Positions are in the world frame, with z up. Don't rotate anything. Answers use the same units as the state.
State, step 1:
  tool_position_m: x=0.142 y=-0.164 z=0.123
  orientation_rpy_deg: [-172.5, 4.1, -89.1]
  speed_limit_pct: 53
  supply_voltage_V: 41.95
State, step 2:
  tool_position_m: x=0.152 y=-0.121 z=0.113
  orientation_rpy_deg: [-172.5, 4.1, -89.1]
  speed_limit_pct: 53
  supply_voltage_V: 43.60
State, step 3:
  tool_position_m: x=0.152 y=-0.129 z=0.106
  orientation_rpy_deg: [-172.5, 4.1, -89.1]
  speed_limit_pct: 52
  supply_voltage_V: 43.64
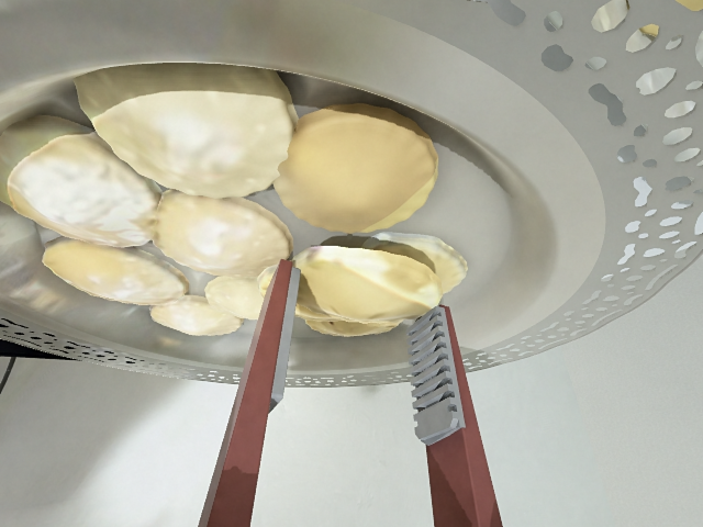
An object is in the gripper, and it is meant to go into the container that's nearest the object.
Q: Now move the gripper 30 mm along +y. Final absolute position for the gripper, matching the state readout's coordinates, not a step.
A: x=0.152 y=-0.099 z=0.106
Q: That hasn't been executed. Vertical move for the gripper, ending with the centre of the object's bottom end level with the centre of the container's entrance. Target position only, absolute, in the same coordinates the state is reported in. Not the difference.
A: x=0.152 y=-0.129 z=0.102
